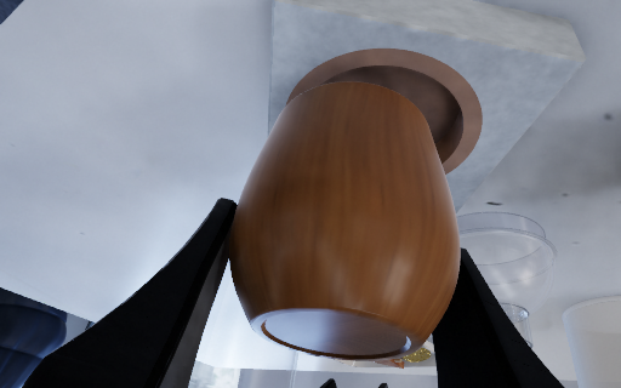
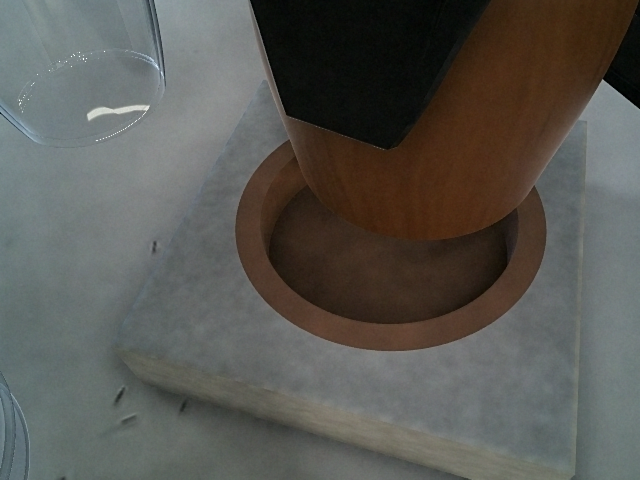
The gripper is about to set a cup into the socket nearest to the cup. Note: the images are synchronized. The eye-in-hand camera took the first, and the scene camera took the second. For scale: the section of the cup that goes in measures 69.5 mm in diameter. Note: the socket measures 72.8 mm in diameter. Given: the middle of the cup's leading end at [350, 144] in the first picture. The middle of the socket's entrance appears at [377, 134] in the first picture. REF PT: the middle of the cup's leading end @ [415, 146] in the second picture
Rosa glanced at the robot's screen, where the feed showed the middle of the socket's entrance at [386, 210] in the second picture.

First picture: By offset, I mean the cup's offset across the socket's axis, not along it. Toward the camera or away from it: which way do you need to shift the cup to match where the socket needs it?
Away
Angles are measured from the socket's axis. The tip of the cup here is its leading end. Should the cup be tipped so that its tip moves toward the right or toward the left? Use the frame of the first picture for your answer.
Its tip should move toward the right.
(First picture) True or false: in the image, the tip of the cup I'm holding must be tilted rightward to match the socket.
True
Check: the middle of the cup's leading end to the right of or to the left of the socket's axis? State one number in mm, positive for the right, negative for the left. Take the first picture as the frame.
-11.5
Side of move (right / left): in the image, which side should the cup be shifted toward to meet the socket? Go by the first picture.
Right
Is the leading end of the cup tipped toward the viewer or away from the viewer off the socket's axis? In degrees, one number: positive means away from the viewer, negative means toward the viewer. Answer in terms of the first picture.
+1
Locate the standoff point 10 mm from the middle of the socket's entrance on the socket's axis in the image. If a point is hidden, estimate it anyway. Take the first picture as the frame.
[376, 150]
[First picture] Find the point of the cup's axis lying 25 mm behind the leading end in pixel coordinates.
[346, 191]
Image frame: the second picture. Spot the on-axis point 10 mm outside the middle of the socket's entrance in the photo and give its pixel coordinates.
[386, 187]
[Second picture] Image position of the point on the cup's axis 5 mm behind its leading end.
[417, 132]
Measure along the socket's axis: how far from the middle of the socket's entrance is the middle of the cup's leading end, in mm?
14.5 mm
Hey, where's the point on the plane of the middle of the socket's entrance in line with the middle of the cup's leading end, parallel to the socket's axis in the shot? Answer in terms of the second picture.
[413, 182]
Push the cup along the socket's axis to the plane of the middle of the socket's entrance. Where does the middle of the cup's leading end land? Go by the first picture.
[353, 120]
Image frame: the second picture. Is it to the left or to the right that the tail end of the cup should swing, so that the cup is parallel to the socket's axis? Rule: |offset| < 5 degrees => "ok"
ok
